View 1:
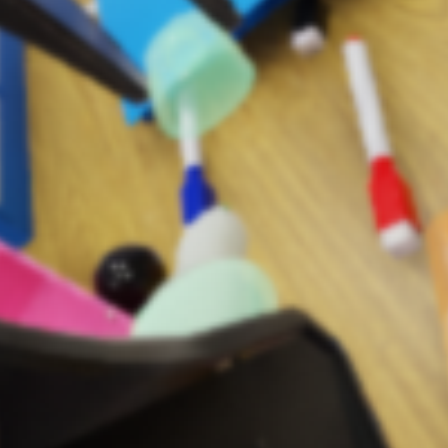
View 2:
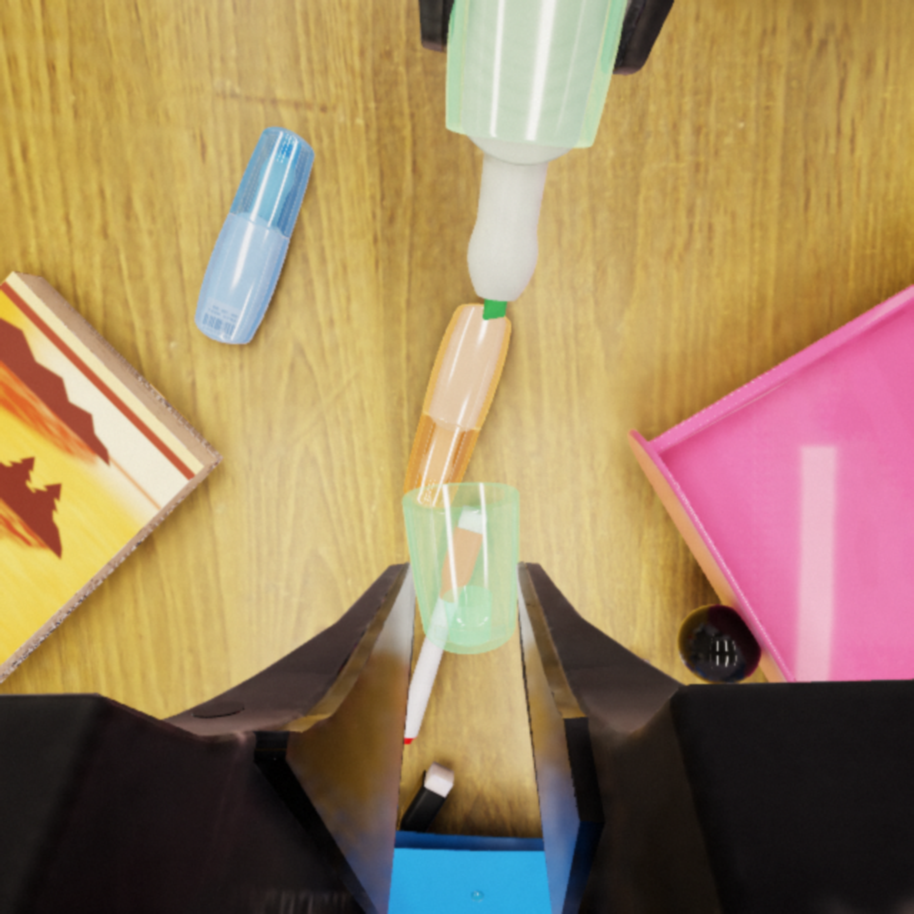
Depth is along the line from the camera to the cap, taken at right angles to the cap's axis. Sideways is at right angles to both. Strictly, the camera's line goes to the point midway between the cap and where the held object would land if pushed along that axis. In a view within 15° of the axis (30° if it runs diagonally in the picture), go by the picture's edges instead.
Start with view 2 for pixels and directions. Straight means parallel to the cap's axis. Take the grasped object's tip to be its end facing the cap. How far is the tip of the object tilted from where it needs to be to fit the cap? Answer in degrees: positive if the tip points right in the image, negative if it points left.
-9.7°

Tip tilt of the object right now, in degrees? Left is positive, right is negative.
+9.7°

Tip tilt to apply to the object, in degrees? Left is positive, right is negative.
-9.7°

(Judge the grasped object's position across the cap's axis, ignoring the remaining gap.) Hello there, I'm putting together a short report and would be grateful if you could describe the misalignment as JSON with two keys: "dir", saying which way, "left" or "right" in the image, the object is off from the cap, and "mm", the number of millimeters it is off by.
{"dir": "right", "mm": 8.5}

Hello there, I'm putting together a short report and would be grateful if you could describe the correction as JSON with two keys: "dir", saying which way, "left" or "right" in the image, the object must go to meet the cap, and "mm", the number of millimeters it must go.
{"dir": "left", "mm": 8.5}

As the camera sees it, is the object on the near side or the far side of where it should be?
the far side

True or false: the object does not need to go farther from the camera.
True

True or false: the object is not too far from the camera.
False

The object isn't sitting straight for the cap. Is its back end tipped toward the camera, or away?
Toward
